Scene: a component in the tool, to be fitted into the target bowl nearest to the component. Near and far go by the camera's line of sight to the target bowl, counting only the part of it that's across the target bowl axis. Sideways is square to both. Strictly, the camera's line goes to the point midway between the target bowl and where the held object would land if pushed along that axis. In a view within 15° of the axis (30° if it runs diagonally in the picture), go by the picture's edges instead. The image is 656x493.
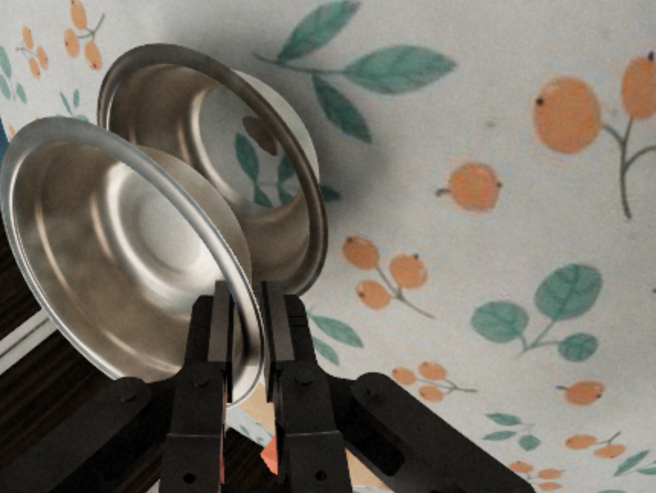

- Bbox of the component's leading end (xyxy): [112, 158, 241, 297]

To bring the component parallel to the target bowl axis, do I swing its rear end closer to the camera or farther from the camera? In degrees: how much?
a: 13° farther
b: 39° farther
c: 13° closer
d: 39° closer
a

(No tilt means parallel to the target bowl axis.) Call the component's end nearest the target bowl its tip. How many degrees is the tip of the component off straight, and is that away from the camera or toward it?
13°, away from the camera
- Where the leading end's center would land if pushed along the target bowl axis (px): (191, 216)
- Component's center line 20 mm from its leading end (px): (142, 255)
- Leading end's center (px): (170, 233)
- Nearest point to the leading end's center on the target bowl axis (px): (169, 208)
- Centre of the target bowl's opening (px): (191, 191)

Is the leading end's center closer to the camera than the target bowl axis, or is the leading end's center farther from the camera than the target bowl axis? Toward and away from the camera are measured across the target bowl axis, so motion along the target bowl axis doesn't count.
Farther

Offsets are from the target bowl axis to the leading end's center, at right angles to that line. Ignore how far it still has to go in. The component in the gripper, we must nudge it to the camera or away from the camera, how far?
To the camera, 12.7 mm.
